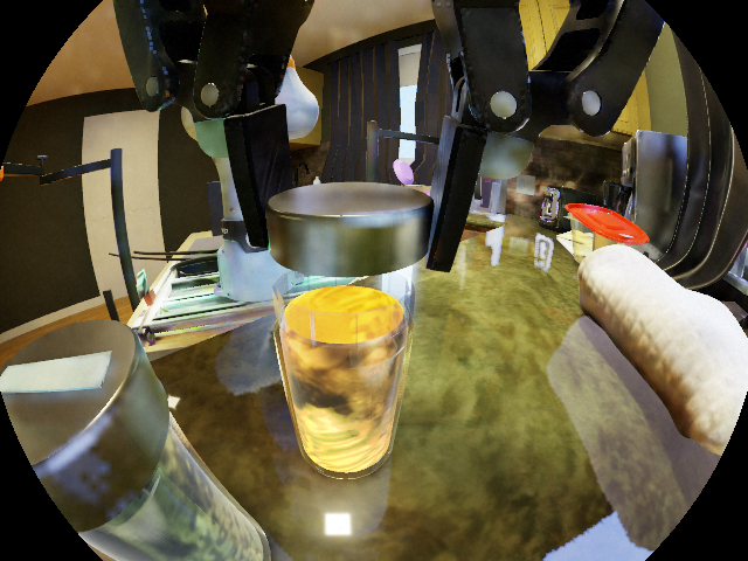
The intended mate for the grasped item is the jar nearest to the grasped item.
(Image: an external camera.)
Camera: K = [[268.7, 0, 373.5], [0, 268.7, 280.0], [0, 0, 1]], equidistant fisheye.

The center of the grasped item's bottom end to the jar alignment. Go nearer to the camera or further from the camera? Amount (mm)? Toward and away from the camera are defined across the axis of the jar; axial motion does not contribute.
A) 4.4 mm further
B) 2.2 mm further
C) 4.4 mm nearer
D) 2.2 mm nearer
C
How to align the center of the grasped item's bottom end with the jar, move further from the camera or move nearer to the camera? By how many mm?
nearer, 4.4 mm
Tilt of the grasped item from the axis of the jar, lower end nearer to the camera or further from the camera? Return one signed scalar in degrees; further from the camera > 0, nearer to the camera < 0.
9
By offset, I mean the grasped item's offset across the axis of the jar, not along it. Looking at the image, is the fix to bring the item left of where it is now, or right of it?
The fix is to bring it left.
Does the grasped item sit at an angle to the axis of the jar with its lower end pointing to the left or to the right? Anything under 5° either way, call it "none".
none
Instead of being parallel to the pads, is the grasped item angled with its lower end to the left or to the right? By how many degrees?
right, 4°
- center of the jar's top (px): (343, 281)
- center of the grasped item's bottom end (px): (349, 238)
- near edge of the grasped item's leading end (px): (350, 278)
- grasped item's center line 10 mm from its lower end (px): (348, 204)
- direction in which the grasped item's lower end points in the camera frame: [-0.02, 0.87, 0.49]
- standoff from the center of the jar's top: 11.0 mm
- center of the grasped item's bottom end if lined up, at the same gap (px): (343, 242)
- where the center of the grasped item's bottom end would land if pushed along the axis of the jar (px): (349, 275)
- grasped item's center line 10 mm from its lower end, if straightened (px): (349, 203)
